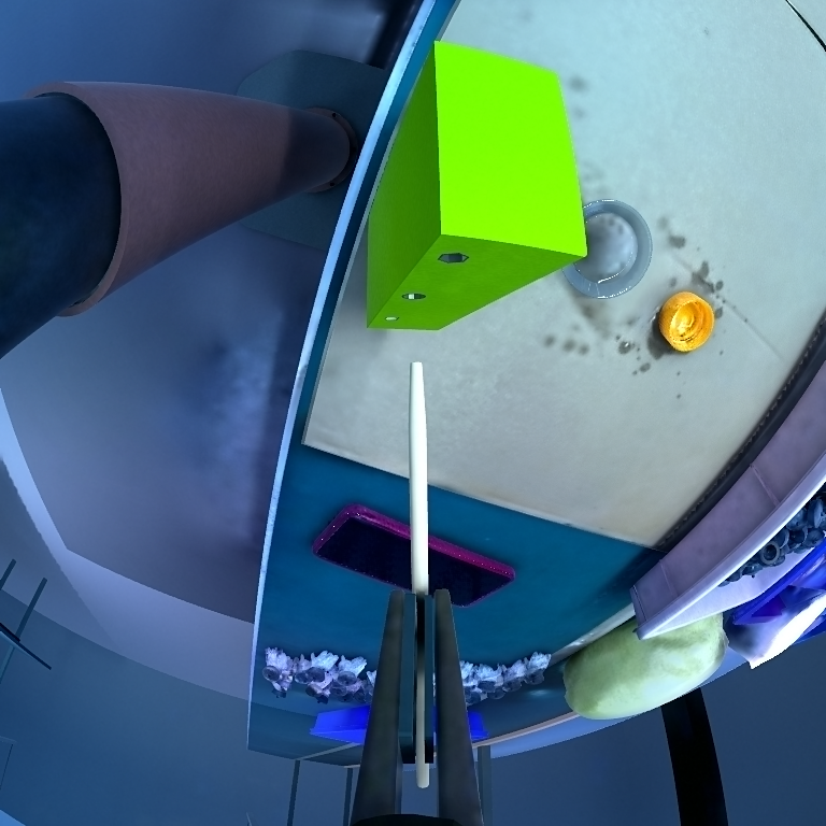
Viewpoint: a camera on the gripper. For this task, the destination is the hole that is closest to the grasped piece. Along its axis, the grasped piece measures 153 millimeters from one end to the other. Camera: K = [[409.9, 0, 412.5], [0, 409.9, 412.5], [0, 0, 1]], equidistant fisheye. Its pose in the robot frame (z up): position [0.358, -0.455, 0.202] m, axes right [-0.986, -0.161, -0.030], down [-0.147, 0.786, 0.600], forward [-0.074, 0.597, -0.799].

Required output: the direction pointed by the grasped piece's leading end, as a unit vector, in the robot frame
[0.16, -0.77, -0.62]
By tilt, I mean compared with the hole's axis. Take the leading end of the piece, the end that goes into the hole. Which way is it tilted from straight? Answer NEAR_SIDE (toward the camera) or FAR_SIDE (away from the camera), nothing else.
FAR_SIDE
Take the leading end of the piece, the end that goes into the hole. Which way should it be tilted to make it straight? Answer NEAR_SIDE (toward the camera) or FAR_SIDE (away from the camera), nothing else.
NEAR_SIDE
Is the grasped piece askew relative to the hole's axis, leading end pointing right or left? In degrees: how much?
left, 0.9 degrees
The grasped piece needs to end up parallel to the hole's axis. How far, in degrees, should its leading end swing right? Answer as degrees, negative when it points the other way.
0.9
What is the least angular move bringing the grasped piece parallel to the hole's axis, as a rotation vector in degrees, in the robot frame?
[-4, 0, -1]
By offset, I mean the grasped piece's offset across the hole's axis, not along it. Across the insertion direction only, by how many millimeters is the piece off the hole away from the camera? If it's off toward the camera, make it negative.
+3.3 mm
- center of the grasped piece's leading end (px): (415, 361)
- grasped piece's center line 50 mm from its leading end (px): (419, 541)
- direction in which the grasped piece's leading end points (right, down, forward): [-0.02, -1.00, 0.02]
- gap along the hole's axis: 17.6 mm
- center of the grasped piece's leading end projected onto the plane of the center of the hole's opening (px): (415, 299)
